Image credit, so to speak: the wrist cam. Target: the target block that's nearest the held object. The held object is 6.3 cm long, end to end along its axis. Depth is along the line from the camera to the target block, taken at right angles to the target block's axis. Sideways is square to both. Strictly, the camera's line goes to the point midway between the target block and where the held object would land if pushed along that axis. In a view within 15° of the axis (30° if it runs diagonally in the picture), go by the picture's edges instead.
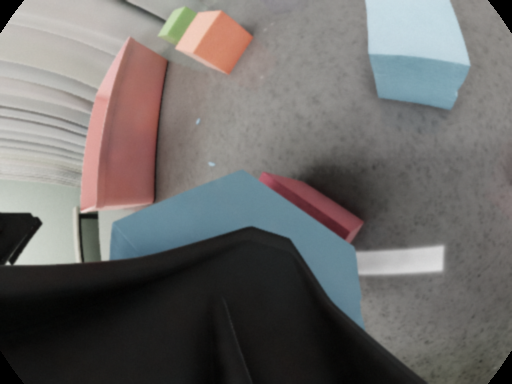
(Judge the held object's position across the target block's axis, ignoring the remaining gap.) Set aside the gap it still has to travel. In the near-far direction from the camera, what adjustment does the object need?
Move it farther from the camera.
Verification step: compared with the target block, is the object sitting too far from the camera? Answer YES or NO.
NO
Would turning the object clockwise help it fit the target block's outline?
No.
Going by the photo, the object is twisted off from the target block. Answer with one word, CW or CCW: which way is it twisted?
CW
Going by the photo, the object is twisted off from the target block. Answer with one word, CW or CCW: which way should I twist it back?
CCW
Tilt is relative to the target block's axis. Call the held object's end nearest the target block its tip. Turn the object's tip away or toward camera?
toward
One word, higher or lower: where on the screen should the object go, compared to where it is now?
higher
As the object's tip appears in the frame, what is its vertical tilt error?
Tip tilted up
